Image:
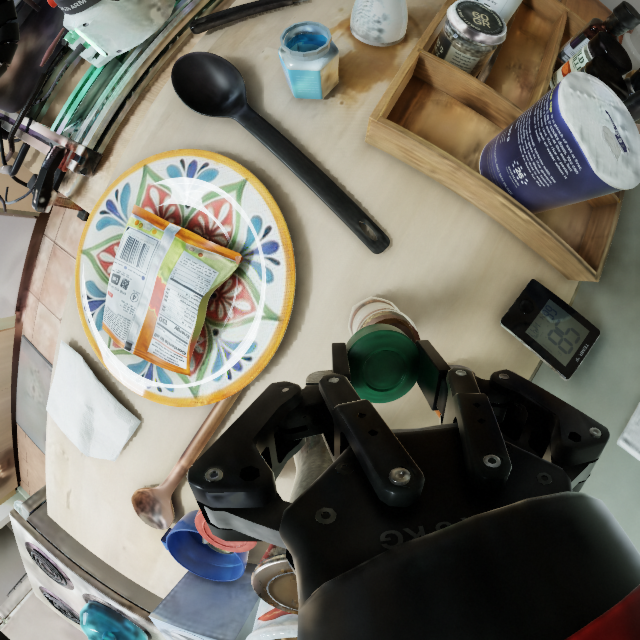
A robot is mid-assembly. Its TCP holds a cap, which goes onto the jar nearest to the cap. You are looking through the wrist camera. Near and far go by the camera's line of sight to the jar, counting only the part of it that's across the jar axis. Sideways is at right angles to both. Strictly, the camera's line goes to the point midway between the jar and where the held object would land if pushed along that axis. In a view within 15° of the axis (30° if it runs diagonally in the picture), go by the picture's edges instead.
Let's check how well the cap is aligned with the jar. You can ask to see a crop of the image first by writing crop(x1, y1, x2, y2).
crop(280, 260, 440, 420)
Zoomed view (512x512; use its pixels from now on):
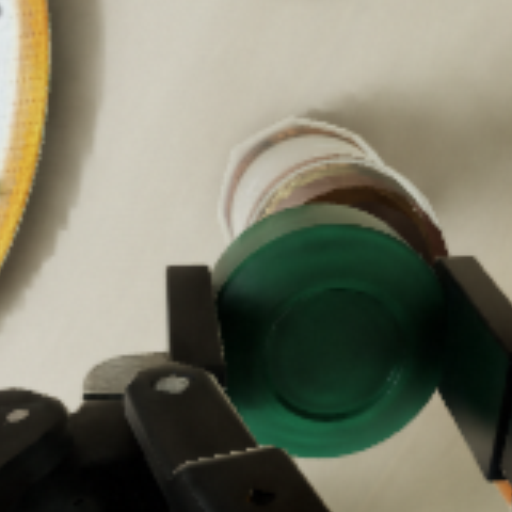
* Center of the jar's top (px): (357, 283)
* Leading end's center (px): (314, 313)
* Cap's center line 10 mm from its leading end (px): (324, 334)
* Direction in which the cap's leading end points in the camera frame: [0.01, -0.24, 0.97]
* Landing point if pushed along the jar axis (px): (312, 307)
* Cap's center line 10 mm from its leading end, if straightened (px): (321, 329)
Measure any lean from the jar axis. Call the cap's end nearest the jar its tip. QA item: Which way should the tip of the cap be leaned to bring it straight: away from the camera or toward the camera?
The tip should be leaned 6° away from the camera.
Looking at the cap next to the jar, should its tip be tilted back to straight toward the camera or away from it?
Its tip should be tilted back away from the camera.
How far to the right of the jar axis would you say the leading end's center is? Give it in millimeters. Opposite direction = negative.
-9.2
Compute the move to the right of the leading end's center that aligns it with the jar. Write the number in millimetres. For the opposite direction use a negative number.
9.2
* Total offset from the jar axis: 9.2 mm
